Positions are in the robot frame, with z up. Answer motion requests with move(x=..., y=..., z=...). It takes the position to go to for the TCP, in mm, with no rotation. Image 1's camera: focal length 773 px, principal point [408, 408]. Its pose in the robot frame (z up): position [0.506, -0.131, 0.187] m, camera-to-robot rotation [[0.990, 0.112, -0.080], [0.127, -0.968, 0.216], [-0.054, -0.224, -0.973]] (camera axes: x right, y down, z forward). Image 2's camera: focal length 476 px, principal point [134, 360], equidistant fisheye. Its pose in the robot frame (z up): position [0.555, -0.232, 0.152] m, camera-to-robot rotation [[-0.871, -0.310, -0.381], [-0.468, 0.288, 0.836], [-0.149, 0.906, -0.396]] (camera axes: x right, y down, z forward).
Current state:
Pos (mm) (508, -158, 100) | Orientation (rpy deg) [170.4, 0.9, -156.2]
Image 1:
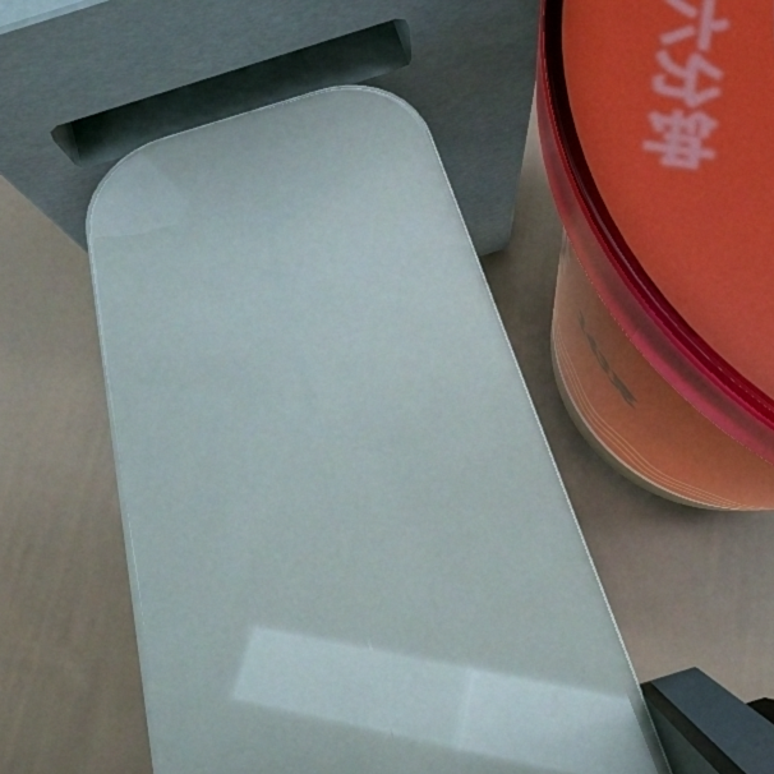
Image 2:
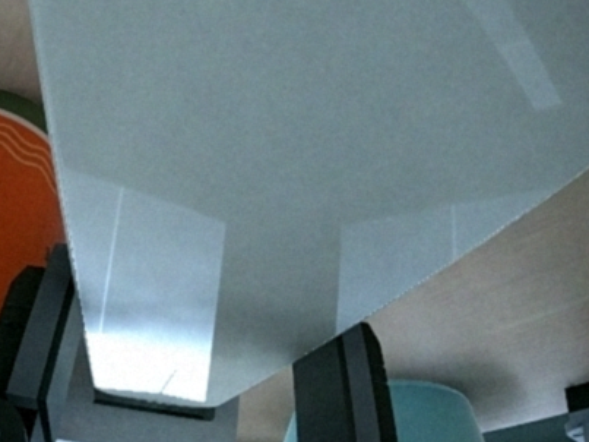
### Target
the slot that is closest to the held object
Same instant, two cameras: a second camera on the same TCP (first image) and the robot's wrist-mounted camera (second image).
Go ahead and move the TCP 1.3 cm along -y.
move(x=508, y=-171, z=100)
